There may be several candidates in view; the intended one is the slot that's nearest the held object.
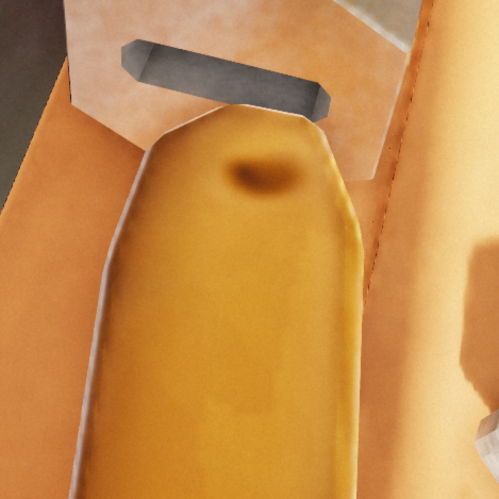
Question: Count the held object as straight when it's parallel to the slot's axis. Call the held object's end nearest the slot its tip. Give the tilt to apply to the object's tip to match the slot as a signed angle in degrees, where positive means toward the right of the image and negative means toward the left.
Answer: +9°
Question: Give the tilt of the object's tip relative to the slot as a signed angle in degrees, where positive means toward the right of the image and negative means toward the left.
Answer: -9°
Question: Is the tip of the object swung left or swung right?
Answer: It's swung left.
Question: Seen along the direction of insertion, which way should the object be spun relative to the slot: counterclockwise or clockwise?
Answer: It should be spun clockwise.
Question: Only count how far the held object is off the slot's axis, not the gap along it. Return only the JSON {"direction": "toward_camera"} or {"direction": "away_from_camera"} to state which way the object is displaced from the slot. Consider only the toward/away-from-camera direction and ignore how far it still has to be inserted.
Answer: {"direction": "toward_camera"}
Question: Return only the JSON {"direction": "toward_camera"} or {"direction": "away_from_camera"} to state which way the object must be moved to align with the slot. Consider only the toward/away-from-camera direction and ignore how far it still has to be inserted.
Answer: {"direction": "away_from_camera"}
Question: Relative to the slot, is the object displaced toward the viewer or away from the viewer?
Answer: Toward the viewer
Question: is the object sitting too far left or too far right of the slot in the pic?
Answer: too far right
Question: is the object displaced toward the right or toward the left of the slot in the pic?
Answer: toward the right
